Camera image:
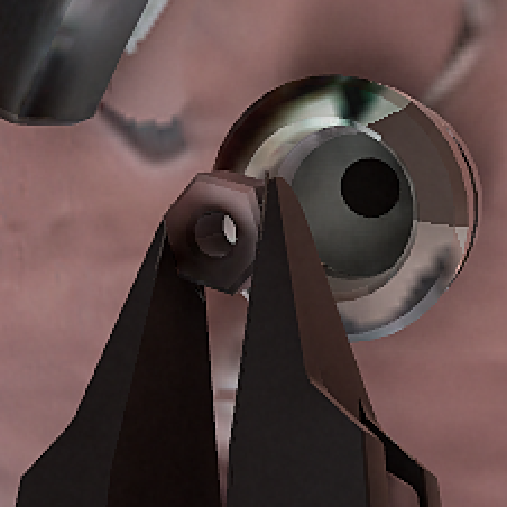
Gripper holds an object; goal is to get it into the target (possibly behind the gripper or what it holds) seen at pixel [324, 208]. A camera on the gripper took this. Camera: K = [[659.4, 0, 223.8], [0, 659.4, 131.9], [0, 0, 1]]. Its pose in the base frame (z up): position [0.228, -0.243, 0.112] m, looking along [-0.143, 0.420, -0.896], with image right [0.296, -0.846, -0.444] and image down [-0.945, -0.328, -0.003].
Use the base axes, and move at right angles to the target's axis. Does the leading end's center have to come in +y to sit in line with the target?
no
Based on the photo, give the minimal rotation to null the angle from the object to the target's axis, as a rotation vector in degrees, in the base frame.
[0, -1, 0]
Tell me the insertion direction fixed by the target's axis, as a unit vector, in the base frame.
[0.00, 0.00, -1.00]
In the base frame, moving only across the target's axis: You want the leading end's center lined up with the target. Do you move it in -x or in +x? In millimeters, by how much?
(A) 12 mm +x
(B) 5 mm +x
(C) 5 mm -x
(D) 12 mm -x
B
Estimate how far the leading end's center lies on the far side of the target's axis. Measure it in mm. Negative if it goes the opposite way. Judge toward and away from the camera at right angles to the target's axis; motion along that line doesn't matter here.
10
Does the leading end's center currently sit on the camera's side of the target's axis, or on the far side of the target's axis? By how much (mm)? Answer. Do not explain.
10 mm to the far side
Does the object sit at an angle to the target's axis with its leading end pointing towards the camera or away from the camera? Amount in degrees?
0°
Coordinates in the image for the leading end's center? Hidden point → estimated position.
(244, 225)
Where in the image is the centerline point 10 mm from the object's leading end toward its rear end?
(212, 234)
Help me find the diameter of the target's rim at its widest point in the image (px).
184
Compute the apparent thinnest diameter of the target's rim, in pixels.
171
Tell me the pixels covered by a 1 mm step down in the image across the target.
7.2
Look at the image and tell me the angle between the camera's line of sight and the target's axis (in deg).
19
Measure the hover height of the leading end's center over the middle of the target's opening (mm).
5
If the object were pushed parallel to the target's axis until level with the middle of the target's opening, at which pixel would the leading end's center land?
(260, 220)
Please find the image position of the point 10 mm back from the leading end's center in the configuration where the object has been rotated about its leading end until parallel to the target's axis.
(211, 235)
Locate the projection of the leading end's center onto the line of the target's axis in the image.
(311, 213)
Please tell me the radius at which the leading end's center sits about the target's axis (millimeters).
10
